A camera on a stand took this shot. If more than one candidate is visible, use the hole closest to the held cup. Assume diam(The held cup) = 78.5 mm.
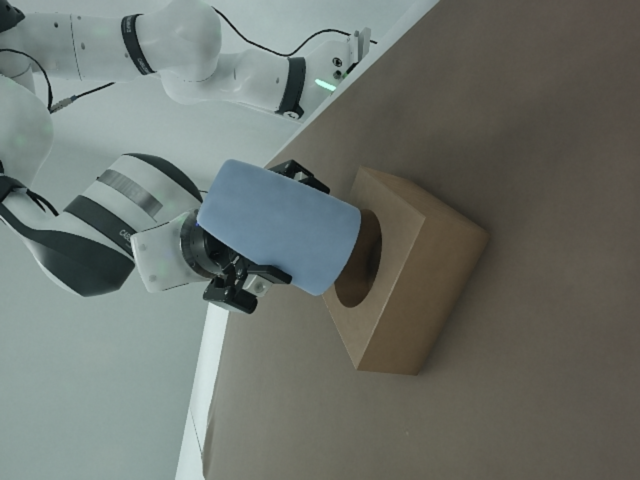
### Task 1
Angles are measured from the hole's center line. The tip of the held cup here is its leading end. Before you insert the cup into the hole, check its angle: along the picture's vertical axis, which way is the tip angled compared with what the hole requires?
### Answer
Down
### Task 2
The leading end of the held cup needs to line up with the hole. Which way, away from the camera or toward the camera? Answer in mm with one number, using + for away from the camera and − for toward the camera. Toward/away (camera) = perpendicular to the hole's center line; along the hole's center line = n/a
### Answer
4
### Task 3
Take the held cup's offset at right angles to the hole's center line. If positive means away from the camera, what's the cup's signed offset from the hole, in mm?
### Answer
-4 mm
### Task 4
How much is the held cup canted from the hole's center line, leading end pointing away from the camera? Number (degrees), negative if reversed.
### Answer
-5
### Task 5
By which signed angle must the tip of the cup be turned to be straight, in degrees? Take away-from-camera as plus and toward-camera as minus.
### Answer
+5°
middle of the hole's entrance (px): [355, 257]
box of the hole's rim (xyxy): [333, 209, 381, 307]
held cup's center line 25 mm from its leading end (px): [308, 237]
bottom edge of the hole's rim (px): [345, 306]
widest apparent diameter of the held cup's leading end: 97 px
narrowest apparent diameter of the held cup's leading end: 29 px
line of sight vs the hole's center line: 64°
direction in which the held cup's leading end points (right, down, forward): [0.86, 0.43, 0.25]
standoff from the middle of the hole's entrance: 21 mm
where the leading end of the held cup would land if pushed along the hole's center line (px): [357, 256]
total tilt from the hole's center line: 15°
